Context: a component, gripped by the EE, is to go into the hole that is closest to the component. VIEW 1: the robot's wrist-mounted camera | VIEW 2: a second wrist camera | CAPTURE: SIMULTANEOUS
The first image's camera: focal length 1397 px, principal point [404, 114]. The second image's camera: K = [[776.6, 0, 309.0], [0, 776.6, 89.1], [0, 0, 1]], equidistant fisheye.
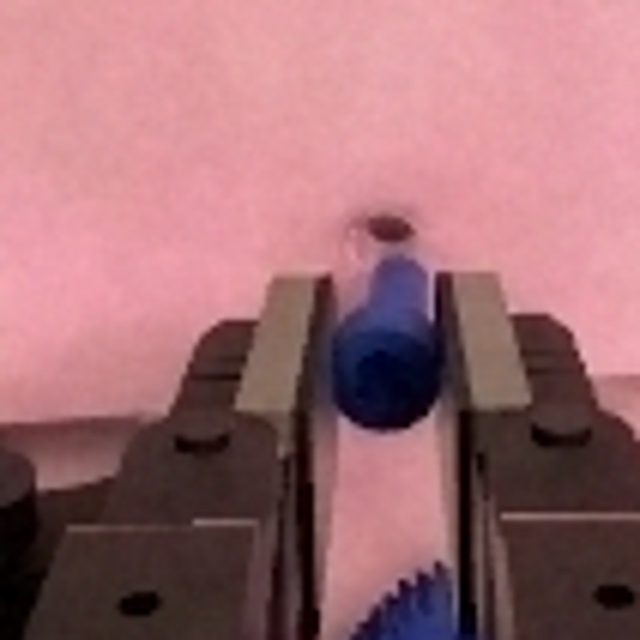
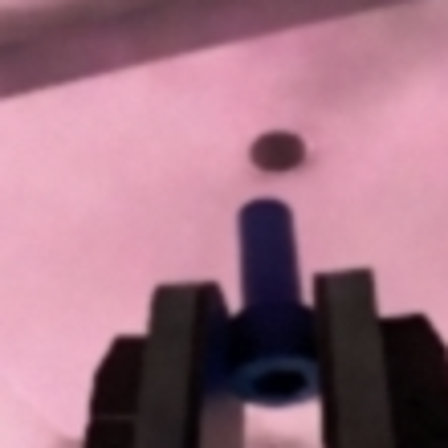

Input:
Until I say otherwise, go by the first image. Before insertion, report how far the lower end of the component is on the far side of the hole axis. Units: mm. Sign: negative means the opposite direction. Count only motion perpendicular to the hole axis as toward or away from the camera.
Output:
0.0

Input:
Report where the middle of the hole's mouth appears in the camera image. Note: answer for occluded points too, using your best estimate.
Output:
[385, 245]

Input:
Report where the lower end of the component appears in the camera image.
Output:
[399, 283]

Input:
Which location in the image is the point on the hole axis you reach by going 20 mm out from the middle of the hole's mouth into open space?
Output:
[373, 303]

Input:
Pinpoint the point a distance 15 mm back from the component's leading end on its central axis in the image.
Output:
[391, 335]

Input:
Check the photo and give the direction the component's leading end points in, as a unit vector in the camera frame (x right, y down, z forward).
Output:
[0.06, -0.27, 0.96]

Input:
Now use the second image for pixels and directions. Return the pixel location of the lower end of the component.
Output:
[265, 215]

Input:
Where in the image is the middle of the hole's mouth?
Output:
[278, 152]

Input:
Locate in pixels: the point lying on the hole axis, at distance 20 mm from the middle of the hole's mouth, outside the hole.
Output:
[289, 259]

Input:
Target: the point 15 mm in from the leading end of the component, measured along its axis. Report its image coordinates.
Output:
[272, 303]

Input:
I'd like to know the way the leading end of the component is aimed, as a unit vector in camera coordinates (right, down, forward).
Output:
[-0.10, -0.62, 0.78]

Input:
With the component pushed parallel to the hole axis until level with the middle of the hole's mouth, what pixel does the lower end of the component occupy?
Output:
[260, 153]

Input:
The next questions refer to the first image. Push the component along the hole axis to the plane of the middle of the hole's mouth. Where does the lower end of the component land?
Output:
[405, 249]

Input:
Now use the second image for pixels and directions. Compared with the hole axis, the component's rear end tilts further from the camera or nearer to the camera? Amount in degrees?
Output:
nearer, 1.2 deg

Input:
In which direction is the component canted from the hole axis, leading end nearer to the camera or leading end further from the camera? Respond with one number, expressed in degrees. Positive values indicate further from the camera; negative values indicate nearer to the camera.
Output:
1.2
